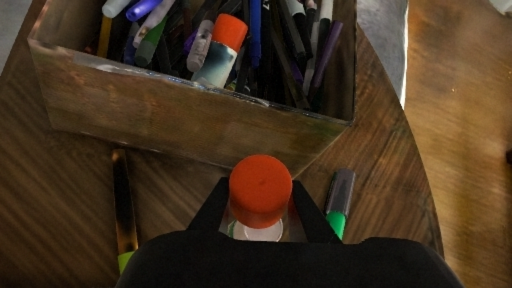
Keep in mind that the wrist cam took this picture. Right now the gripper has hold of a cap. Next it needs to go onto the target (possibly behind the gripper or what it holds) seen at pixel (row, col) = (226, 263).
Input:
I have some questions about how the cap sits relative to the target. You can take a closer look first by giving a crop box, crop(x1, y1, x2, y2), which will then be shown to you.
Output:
crop(140, 128, 300, 288)
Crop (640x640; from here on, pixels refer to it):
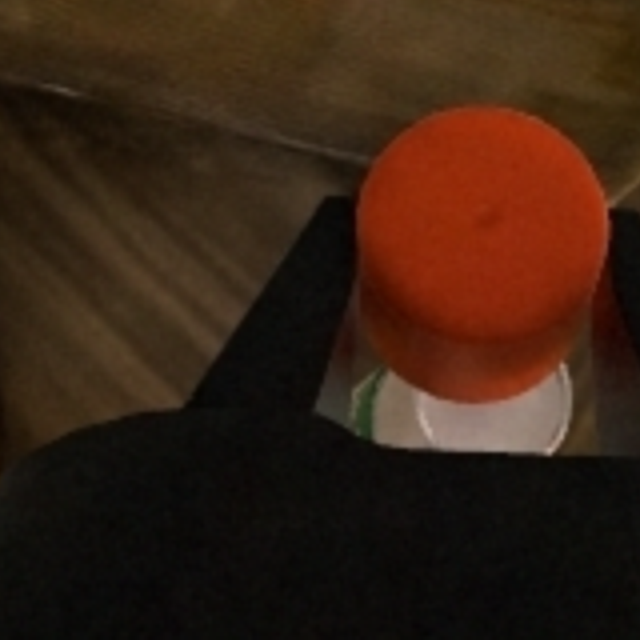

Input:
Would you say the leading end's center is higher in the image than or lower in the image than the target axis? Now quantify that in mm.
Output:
higher, 2.4 mm

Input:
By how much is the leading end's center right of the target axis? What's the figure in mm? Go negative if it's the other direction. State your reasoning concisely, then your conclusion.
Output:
Leading end at [472, 291], target at [493, 392]
Gap along the axis ≈ 37.1 mm
Pushed straight on, it lands at [387, 366]
Its miss has a component of 106.5 px left
Scale that way ≈ 7.08 px/mm
Offset = 106.5 / 7.08 = 15.0 mm
Answer: -15.0

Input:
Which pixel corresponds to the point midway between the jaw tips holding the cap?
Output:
[475, 235]

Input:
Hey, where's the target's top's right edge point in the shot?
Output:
[572, 397]

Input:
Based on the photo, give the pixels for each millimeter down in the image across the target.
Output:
7.3

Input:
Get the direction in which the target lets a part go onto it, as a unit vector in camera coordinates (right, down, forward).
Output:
[-0.30, 0.40, 0.86]

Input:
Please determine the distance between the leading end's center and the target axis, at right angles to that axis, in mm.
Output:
15.2 mm
